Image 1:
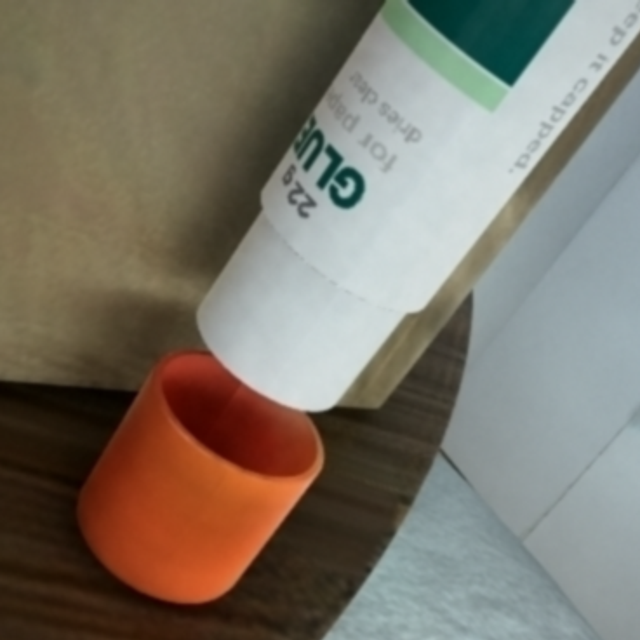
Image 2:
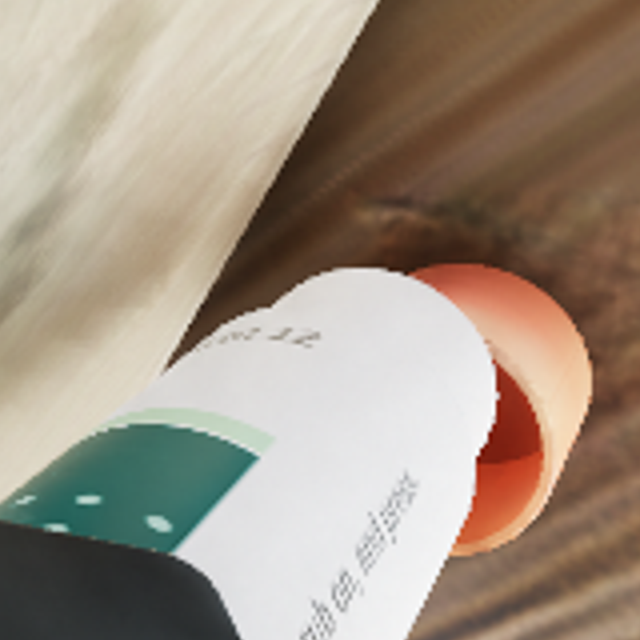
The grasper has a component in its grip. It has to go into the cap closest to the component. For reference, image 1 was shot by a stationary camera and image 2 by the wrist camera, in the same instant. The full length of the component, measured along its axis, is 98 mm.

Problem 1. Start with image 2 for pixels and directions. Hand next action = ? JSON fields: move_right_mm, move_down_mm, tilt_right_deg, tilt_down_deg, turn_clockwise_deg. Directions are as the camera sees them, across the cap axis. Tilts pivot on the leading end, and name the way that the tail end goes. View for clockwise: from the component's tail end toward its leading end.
{"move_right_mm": 3.7, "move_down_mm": 7.5, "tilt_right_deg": -2, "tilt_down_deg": 0, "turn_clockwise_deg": 0}
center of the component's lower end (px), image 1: (270, 352)
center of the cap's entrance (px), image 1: (241, 413)
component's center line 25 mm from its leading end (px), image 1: (369, 213)
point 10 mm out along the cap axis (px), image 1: (278, 358)
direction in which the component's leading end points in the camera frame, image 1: [-0.56, 0.72, 0.42]
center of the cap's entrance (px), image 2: (416, 437)
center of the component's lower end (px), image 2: (370, 380)
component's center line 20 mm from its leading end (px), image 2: (311, 450)
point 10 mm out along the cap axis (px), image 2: (390, 471)
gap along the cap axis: 6 mm
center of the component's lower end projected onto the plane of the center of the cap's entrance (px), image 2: (386, 362)
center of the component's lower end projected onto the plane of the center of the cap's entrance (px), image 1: (249, 383)

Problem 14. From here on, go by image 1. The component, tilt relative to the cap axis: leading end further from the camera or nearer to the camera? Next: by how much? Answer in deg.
0.3° further

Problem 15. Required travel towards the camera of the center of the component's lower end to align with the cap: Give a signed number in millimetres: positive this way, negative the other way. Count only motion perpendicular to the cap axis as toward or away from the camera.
8
